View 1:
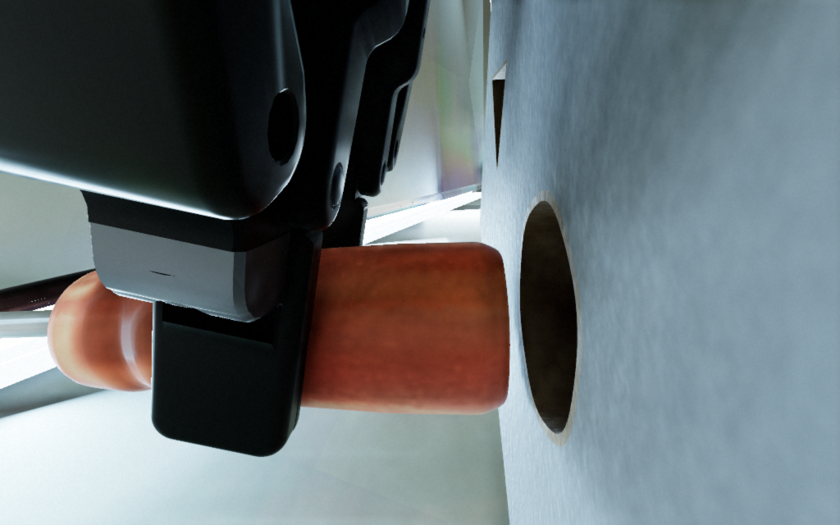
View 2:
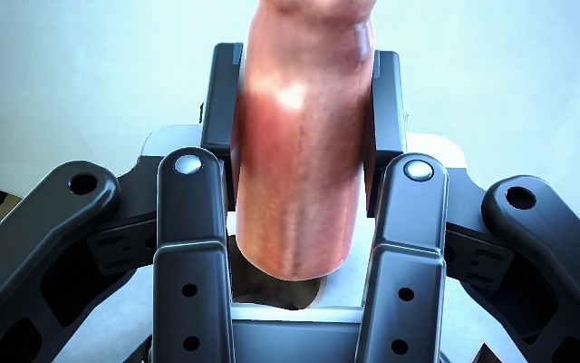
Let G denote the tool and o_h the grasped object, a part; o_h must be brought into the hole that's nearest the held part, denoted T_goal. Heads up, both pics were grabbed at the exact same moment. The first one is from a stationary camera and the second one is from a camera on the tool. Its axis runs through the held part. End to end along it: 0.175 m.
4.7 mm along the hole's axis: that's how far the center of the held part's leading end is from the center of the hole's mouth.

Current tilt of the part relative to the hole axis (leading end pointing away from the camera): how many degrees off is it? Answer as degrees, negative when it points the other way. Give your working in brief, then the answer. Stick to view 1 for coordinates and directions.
Leading end at (502, 323)
50 mm back along its center line: (257, 325)
If it were straight, that would be at (255, 327)
The difference has a component of 1.9 px away from the camera
At about 2.49 px/mm, that's 1.9 / 2.49 = 0.8 mm
Its rear end leans asin(0.8 / 50) = 1° that way, so its leading end points toward the camera
Answer: -1

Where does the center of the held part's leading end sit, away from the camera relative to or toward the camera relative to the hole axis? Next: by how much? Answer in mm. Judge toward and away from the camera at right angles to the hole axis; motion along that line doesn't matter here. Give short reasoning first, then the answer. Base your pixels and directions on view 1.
View 1: leading end at (502, 323), hole at (540, 312)
View 2: leading end at (294, 246), hole at (257, 272)
Let g be the gap along the axis, d the offset away from view 1's camera, and s the offset downward in view 1
s ≈ 2.0 mm
In view 1 it looks 7.1 mm out along the axis: 0.98 g + 0.22 d = 7.1
In view 2 it looks 10.2 mm across the axis (right is positive): 0.93 d - 0.36 s = 10.2
Solving: g = 4.6 mm, d = 11.7 mm
Answer: away, 11.7 mm

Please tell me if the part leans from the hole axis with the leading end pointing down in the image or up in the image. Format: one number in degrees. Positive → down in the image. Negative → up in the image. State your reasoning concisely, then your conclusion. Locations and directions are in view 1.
Leading end at (502, 323)
50 mm back along its center line: (257, 325)
If it were straight, that would be at (255, 327)
The difference has a component of 1.2 px up in the image
At about 4.91 px/mm, that's 1.2 / 4.91 = 0.2 mm
Its rear end leans asin(0.2 / 50) = 0° that way
Answer: 0

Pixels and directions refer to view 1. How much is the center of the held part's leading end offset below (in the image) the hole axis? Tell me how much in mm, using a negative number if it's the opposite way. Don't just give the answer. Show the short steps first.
Leading end at (502, 323), hole at (540, 312)
Gap along the axis ≈ 4.7 mm
Pushed straight in, it lands at (527, 323)
Its miss has a component of 11.3 px down in the image
Scale that way ≈ 5.67 px/mm
Offset = 11.3 / 5.67 = 2.0 mm
Answer: 2.0
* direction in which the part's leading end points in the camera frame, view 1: [0.99, -0.02, -0.10]
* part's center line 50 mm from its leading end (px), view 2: (308, 86)
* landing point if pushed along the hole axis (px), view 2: (293, 258)
